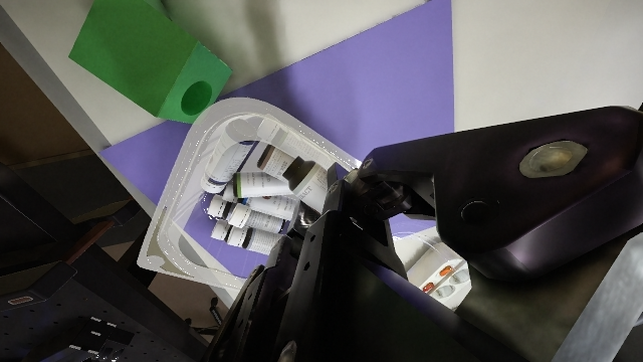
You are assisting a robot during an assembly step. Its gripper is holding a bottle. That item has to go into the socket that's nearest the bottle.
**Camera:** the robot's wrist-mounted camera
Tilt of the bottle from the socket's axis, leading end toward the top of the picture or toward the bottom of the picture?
Up

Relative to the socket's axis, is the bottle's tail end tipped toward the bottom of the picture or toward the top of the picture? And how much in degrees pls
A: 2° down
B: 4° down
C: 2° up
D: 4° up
B

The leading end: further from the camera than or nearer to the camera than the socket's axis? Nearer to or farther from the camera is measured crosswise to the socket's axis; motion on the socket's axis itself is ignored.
Nearer

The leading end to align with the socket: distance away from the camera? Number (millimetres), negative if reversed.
13.6

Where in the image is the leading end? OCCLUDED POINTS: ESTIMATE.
(290, 165)

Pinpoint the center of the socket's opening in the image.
(197, 98)

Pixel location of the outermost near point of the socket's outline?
(186, 90)

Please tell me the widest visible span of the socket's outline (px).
39

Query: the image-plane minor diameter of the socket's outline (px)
25

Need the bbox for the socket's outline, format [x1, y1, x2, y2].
[180, 80, 211, 115]

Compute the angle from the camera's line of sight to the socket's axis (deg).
58

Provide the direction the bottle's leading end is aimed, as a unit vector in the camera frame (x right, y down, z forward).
[-0.76, -0.63, -0.14]

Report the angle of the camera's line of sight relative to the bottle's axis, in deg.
88

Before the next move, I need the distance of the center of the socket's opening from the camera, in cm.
16.1 cm

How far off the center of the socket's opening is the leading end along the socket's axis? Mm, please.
73.8 mm

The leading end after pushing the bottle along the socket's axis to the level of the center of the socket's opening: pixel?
(184, 90)

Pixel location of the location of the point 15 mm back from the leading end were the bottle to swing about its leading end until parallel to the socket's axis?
(310, 179)

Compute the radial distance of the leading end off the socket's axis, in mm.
13.6
